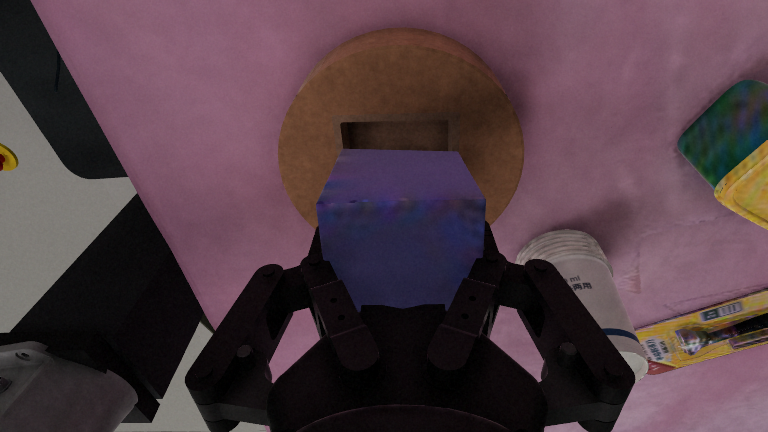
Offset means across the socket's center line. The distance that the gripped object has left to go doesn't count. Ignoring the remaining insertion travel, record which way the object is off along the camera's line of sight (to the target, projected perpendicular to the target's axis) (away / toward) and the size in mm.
Away, 4.0 mm
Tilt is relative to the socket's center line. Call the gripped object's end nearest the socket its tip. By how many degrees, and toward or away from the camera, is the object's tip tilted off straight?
15 degrees, away from the camera.
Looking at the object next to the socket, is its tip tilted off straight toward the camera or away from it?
Its tip is tilted off away from the camera.
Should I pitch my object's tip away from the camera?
No.
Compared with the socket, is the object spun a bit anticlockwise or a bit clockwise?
clockwise
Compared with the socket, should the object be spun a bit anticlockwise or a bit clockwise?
anticlockwise
